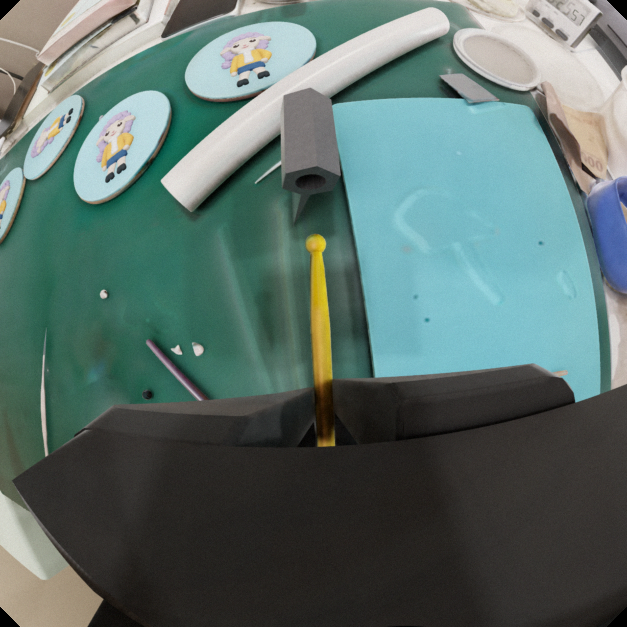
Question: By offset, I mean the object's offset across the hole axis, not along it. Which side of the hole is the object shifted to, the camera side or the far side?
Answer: The far side, 1.6 mm.
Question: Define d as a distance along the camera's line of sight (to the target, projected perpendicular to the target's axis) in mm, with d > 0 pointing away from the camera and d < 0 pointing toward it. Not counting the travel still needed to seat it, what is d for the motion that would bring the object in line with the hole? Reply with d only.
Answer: -1.6
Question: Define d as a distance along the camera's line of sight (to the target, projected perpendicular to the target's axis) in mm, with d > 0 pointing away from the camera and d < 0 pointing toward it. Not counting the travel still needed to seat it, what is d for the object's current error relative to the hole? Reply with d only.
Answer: 1.6
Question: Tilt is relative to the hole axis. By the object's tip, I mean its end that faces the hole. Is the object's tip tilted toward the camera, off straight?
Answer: Yes.
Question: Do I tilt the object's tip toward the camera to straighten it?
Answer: No.
